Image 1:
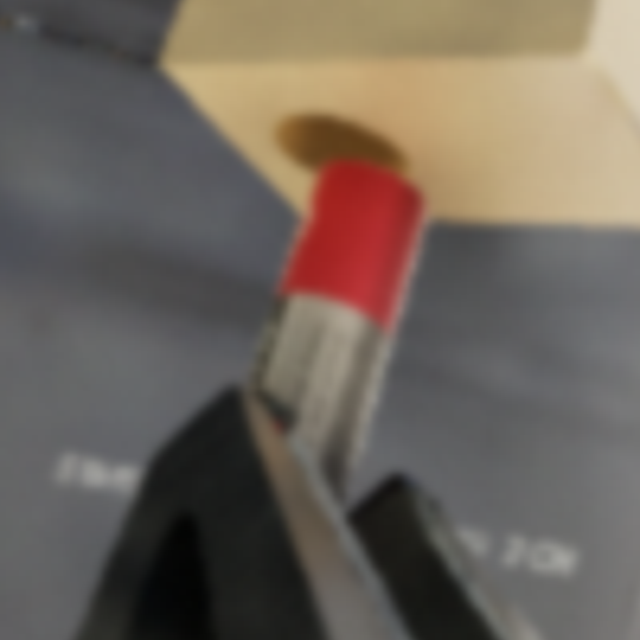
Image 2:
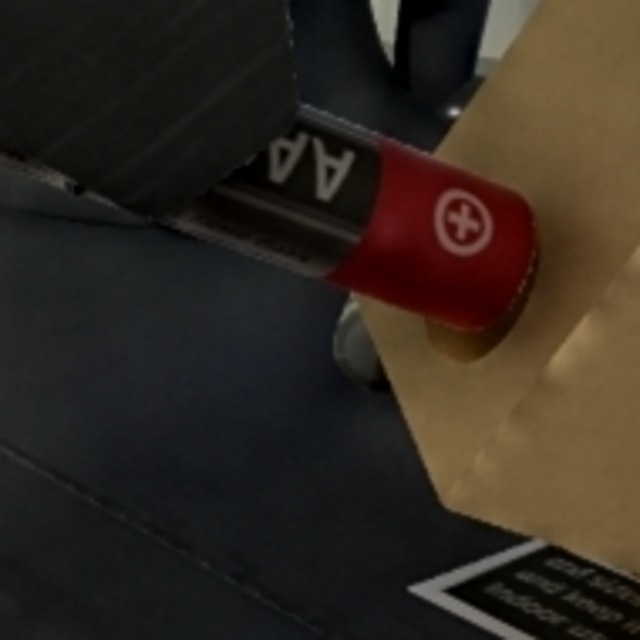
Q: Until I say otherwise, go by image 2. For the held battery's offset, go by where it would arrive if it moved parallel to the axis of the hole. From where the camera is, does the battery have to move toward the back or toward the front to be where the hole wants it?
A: back

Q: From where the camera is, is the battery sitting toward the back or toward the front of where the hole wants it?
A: front

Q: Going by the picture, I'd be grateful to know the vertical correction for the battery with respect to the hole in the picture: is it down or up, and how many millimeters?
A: Down, 1.3 mm
